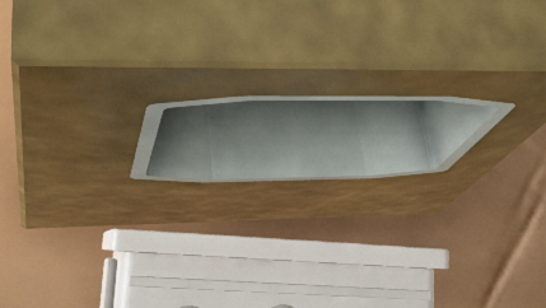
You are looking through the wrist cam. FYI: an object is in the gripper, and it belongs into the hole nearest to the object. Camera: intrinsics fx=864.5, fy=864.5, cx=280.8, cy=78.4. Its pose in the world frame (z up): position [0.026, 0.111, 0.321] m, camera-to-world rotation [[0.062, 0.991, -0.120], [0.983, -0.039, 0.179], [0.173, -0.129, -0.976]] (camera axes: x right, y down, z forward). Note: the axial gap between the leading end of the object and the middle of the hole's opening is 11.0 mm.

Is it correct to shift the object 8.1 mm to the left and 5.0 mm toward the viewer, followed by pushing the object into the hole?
Not yet. That move goes the wrong way. Swing the object's back end 11° to the right and 15° toward the viewer, pivoting on its leading end. Shift the object 8.1 mm to the right and 5.0 mm toward the viewer. Then guide it straight in.
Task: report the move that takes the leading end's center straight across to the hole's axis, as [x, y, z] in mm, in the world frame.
[-2.3, 6.9, 6.1]
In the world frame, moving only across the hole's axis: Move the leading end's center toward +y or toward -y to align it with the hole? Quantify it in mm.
+y, 6.9 mm
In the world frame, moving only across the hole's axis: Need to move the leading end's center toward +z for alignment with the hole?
yes
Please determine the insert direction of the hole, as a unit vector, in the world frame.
[-0.94, 0.00, -0.34]
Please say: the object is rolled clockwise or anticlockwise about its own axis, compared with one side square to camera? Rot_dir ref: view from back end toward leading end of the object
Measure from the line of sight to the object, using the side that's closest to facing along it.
clockwise
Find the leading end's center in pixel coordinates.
(269, 239)
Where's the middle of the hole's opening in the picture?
(317, 142)
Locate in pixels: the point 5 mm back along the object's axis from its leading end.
(267, 278)
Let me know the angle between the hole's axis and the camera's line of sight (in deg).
68°
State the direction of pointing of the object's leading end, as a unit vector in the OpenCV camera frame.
[0.06, -0.98, 0.20]
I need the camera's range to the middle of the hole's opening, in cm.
11.7 cm
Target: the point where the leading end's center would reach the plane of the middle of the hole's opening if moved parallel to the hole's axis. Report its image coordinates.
(260, 163)
